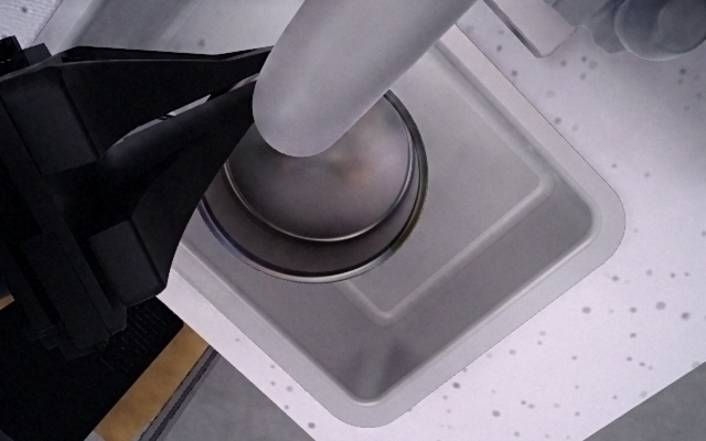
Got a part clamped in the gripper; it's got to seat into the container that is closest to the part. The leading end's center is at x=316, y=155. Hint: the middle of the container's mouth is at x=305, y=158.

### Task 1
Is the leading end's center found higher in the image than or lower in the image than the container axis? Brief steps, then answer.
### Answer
Leading end at x=316, y=155, container at x=305, y=158
Gap along the axis ≈ 17.7 mm
Pushed straight in, it lands at x=324, y=146
Its miss has a component of 12.6 px toward the top of the picture
Scale that way ≈ 2.09 px/mm
Offset = 12.6 / 2.09 = 6.0 mm
Answer: Higher

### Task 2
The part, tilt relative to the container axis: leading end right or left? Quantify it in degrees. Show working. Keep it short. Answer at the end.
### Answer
Leading end at x=316, y=155
20 mm back along its center line: x=309, y=170
If it were straight, that would be at x=306, y=165
The difference has a component of 3.4 px right
At about 2.38 px/mm, that's 3.4 / 2.38 = 1.4 mm
Its tail end leans asin(1.4 / 20) = 4° that way, so its leading end points left
Answer: Left, 4°

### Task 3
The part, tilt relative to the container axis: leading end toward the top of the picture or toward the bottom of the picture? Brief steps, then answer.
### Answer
Leading end at x=316, y=155
20 mm back along its center line: x=309, y=170
If it were straight, that would be at x=306, y=165
The difference has a component of 4.6 px toward the bottom of the picture
At about 2.37 px/mm, that's 4.6 / 2.37 = 1.9 mm
Its tail end leans asin(1.9 / 20) = 5° that way, so its leading end points toward the top of the picture
Answer: Up

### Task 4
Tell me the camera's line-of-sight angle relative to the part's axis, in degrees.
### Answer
20°

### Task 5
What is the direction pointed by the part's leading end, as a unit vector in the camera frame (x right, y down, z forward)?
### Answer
[0.09, -0.41, 0.91]

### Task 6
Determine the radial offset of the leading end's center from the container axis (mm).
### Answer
11.1 mm
